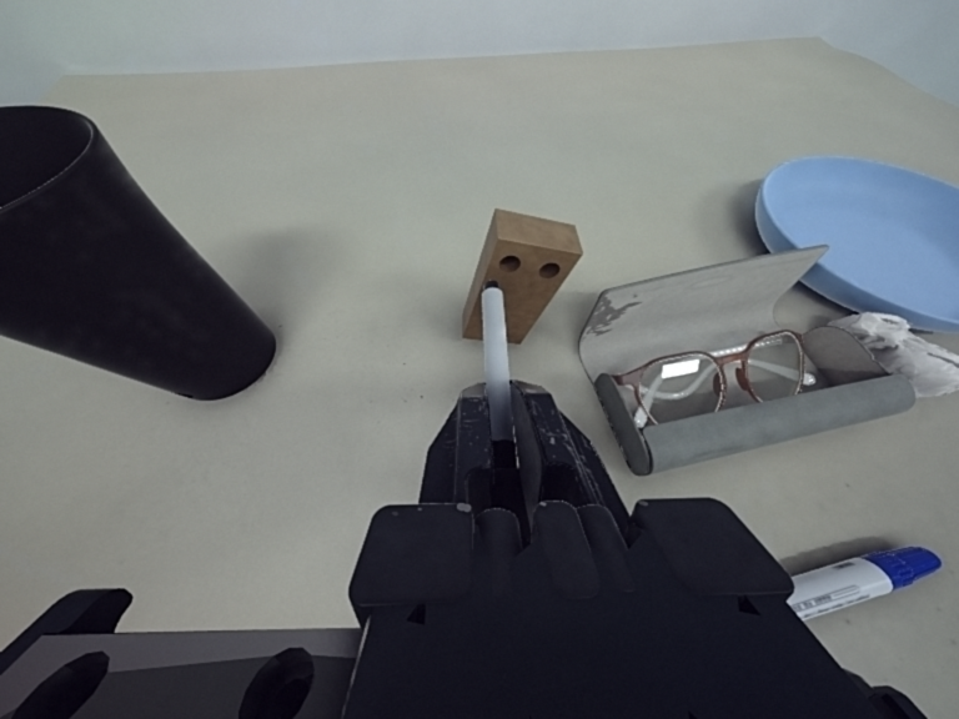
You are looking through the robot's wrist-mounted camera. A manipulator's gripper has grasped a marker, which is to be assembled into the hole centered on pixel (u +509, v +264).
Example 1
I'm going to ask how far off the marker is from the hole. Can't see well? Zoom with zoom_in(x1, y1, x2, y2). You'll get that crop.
zoom_in(420, 220, 550, 350)
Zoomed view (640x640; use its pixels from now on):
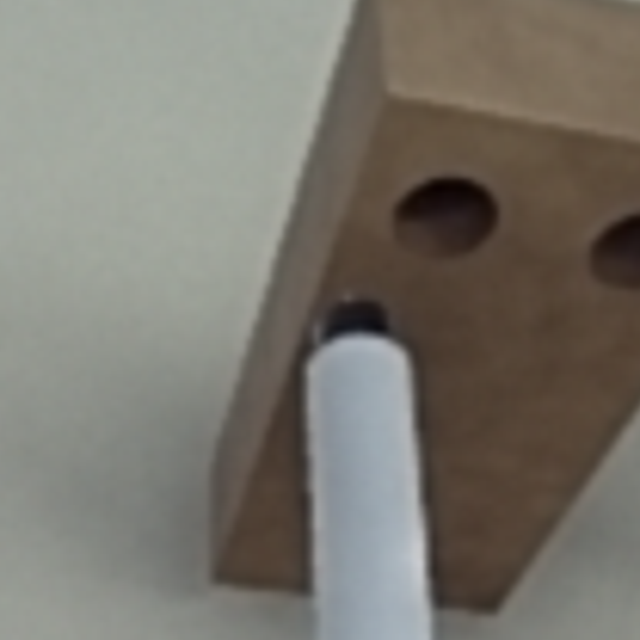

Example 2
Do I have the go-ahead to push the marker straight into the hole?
Not yet. Shift the marker 9.4 mm right and 2.1 mm to the near side. Then guide it straight in.
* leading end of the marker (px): (355, 322)
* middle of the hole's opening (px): (444, 219)
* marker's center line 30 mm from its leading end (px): (371, 591)
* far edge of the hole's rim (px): (446, 258)
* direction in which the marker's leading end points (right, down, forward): [-0.03, -0.88, 0.48]
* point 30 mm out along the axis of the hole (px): (474, 470)
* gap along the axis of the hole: 9.7 mm
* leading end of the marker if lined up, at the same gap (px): (453, 294)
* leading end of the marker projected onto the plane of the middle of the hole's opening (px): (349, 248)
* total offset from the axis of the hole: 9.6 mm
